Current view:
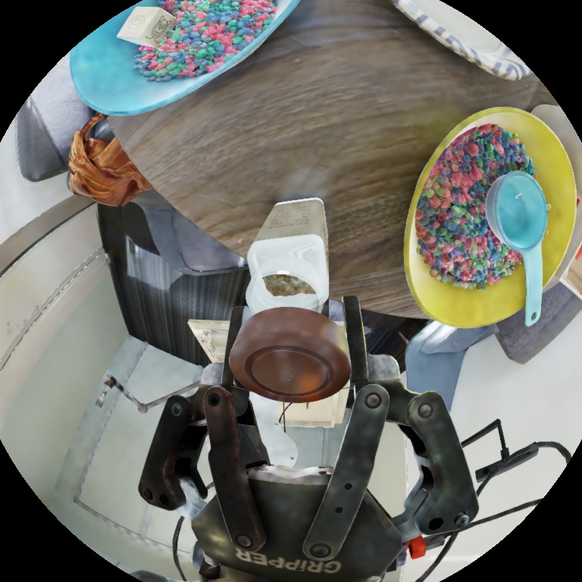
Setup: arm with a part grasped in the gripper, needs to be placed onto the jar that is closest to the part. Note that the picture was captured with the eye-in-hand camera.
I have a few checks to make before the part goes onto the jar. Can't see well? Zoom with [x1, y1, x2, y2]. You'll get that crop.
[190, 210, 400, 420]
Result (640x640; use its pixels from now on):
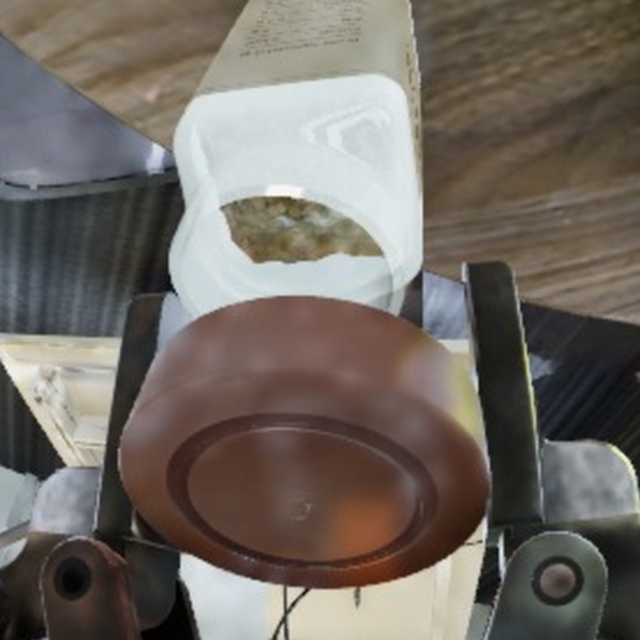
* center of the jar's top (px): (284, 283)
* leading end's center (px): (310, 427)
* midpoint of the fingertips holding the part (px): (326, 297)
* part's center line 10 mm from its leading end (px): (301, 488)
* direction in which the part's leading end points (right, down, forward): [0.10, -0.55, 0.83]
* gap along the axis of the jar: 28 mm
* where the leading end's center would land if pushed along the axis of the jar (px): (331, 281)
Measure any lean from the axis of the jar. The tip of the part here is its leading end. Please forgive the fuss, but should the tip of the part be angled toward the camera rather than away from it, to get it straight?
Yes
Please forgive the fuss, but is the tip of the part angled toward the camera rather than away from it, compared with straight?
No
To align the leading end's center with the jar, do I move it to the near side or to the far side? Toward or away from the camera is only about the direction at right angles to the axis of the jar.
far side
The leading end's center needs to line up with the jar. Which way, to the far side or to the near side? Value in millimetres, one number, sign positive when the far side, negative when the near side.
+2
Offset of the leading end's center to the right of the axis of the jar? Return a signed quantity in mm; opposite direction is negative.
+7
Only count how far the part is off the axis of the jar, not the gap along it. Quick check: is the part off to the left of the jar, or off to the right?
It's off to the right.
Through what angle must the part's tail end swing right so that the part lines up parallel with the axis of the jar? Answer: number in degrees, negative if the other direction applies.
0
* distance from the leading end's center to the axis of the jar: 8 mm
